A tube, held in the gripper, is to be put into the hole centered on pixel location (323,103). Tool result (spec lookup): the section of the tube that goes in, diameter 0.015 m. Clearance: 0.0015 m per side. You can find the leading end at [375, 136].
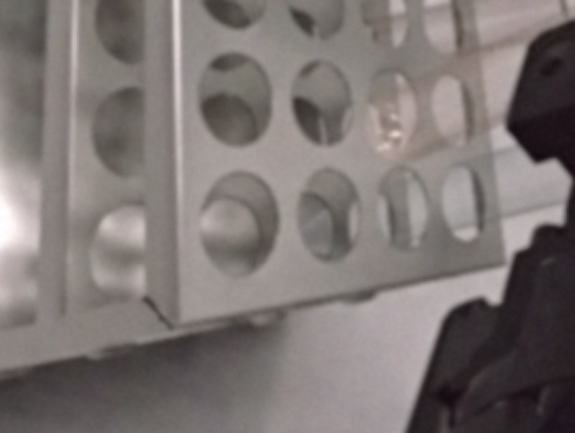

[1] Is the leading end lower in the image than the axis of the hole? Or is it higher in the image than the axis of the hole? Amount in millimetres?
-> 10 mm lower
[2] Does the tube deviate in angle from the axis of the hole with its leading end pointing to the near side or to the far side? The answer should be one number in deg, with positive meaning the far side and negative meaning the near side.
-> -2.6
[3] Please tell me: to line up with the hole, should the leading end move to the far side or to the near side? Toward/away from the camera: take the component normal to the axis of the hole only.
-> far side
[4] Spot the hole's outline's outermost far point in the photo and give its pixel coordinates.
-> [351, 96]
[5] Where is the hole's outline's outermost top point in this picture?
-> [314, 61]
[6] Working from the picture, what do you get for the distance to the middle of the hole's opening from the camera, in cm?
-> 23.2 cm
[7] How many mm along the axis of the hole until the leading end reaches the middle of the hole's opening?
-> 17 mm
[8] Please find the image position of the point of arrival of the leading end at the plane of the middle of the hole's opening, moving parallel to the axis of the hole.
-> [312, 153]
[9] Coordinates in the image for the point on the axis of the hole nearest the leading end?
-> [384, 85]
